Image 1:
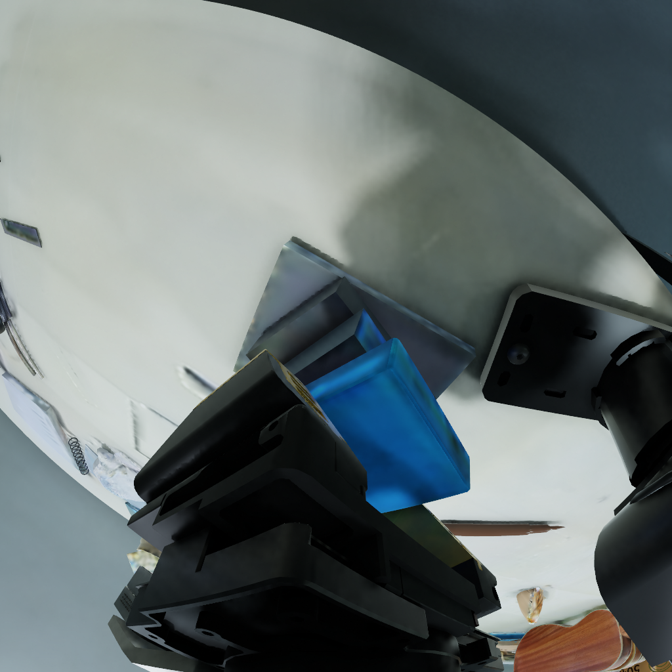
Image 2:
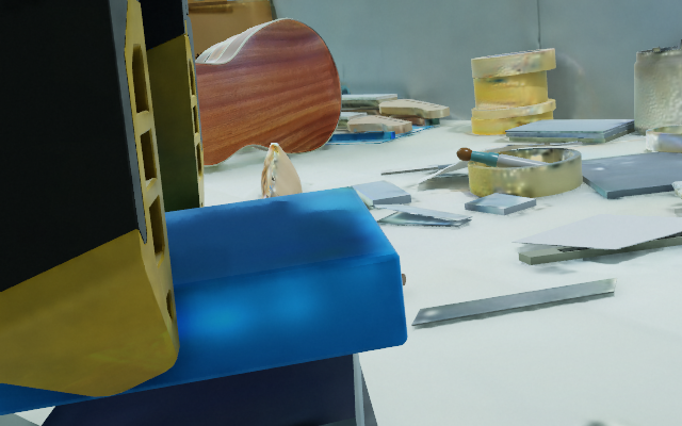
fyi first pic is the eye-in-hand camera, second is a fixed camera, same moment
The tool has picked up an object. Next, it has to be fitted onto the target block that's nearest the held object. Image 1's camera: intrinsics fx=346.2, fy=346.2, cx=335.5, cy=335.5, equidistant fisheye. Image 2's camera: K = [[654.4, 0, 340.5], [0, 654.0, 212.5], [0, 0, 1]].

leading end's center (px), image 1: (344, 440)
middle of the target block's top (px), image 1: (336, 423)
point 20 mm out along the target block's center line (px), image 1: (326, 454)
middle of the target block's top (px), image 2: (212, 372)
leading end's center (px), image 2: (170, 322)
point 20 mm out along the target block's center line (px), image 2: (197, 292)
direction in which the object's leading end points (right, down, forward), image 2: [0.12, 0.96, 0.24]
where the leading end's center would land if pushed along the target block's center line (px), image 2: (181, 375)
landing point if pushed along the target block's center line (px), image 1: (350, 420)

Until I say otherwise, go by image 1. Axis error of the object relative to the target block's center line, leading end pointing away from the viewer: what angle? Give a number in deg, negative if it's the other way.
0

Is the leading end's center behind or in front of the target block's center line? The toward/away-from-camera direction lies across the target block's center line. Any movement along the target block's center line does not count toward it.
in front

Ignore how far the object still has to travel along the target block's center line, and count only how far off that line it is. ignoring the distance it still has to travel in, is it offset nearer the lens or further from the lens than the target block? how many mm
nearer the lens, 4.8 mm

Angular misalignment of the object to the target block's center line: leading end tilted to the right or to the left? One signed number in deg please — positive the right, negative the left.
+1

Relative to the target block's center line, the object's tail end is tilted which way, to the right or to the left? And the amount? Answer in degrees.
1 degree left

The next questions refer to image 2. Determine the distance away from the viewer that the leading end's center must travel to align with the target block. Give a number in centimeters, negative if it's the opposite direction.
-0.27

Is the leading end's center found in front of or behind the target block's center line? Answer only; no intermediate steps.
behind
